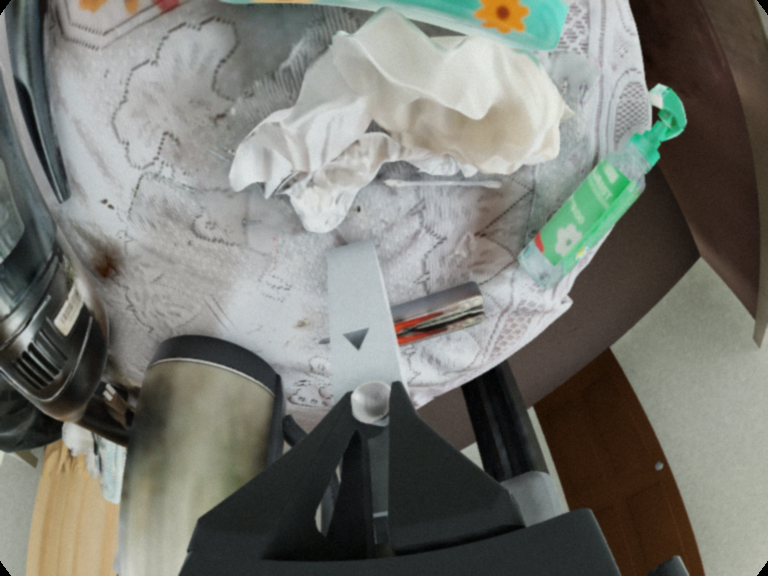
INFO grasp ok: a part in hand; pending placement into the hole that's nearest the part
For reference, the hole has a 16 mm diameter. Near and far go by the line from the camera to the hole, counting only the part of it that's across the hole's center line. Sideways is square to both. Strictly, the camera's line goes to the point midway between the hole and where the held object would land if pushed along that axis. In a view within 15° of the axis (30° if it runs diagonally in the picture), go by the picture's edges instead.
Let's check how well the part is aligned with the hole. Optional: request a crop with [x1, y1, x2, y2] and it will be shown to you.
[320, 360, 460, 500]
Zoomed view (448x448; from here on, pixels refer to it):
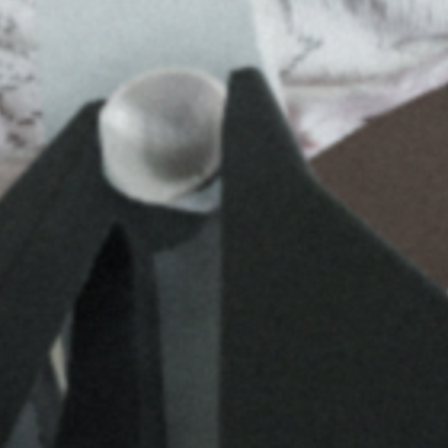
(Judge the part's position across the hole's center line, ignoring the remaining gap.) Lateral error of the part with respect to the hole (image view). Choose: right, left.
Right
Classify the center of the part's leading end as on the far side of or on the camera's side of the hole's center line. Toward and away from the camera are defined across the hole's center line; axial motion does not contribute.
Camera's side
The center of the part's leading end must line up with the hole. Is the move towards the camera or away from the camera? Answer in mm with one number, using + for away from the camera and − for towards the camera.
3.7
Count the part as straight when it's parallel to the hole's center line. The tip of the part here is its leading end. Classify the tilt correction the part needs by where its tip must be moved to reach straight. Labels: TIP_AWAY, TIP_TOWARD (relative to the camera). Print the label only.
TIP_TOWARD
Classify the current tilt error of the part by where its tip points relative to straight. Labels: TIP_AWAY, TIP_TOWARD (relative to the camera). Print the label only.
TIP_AWAY
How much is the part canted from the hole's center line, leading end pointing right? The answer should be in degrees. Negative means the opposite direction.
1
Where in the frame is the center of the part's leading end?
(205, 190)
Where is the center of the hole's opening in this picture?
(151, 192)
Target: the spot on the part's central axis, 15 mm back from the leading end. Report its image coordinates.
(176, 144)
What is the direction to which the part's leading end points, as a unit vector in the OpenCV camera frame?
[0.21, 0.67, 0.71]
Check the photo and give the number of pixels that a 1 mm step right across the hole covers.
8.1
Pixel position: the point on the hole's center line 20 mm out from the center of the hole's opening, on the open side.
(105, 122)
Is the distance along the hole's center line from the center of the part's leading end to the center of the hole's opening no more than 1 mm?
Yes
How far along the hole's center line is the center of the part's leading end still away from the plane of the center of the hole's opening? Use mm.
0.6 mm
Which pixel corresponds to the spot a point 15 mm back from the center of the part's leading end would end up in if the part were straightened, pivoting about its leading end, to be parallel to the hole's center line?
(176, 139)
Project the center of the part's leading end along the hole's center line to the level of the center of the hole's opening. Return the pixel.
(206, 192)
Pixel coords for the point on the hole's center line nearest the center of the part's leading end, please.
(150, 190)
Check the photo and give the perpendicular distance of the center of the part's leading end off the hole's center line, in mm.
6.8 mm
